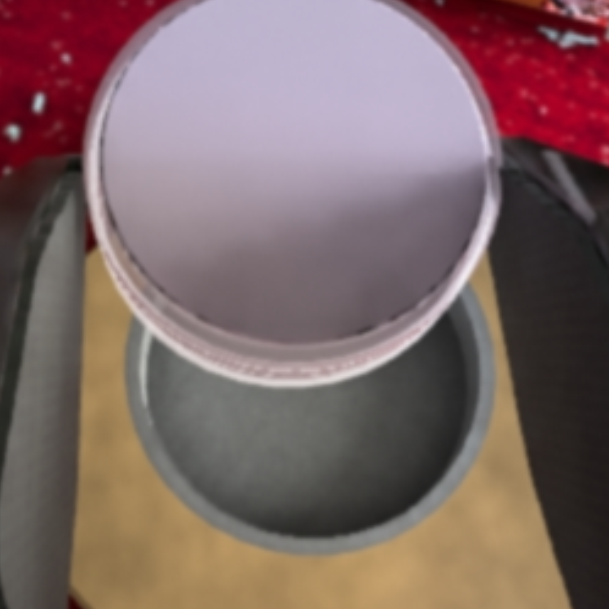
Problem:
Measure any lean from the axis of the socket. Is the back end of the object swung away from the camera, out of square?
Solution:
No
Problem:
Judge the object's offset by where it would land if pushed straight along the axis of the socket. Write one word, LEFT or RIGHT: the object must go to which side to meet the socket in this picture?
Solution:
RIGHT
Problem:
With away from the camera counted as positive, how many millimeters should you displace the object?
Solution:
-8.5 mm
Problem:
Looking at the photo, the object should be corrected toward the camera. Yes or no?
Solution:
Yes
